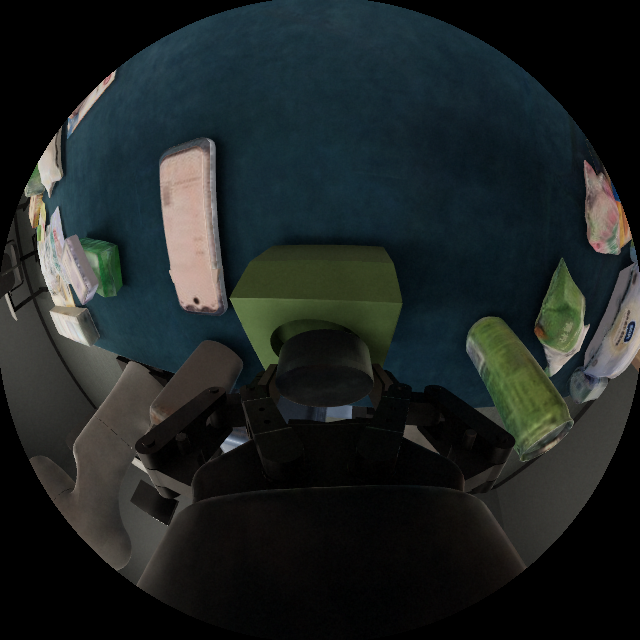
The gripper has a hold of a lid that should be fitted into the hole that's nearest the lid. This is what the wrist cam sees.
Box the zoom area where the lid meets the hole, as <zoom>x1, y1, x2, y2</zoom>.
<zoom>220, 250, 410, 440</zoom>
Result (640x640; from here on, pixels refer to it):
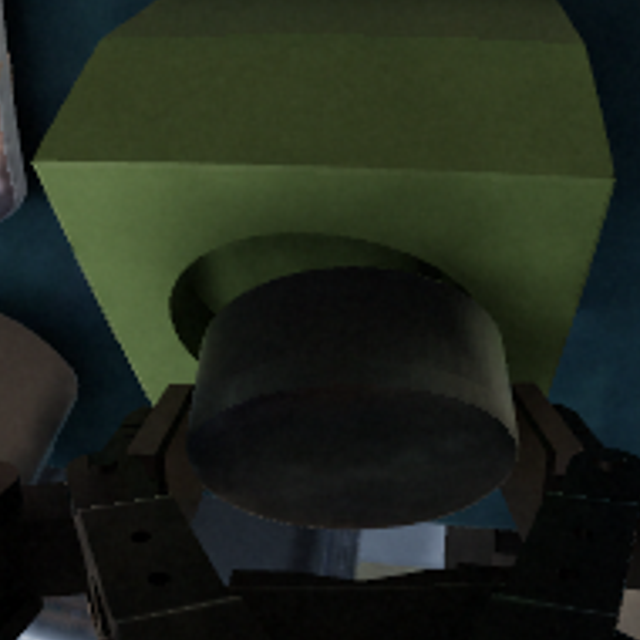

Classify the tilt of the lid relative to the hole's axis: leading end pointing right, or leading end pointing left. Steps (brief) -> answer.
Leading end at (352, 364)
20 mm back along its center line: (353, 452)
If it were straight, that would be at (341, 454)
The difference has a component of 11.1 px right
At about 5.35 px/mm, that's 11.1 / 5.35 = 2.1 mm
Its rear end leans asin(2.1 / 20) = 6° that way, so its leading end points left
Answer: Left

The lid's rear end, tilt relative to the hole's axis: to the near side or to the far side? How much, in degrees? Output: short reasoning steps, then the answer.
If it were straight, the lid would be seen about 59° from end-on
It's seen about 56° from end-on
Its rear end leans 59 - 56 = 3° to the near side, so its leading end points to the far side
Answer: 3° to the near side
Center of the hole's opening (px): (327, 339)
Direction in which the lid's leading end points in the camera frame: [0.00, -0.72, 0.69]
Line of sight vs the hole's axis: 57°
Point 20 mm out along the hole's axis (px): (315, 425)
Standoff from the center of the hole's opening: 6.0 mm
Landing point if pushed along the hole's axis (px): (355, 340)
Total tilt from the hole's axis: 7°
